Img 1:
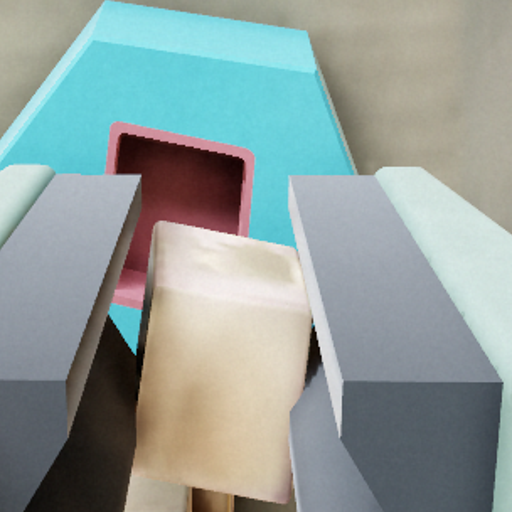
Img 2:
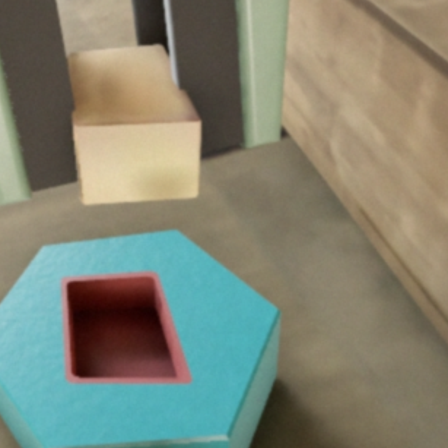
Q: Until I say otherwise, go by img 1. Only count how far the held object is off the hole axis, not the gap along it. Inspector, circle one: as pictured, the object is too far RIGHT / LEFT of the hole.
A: Right

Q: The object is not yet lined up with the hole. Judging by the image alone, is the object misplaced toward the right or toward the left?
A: Toward the right

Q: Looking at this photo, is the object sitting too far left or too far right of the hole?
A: It's sitting too far right.

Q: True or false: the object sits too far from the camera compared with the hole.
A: False

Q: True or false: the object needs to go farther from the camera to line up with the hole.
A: True

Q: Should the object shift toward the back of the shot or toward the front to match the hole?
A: Toward the back
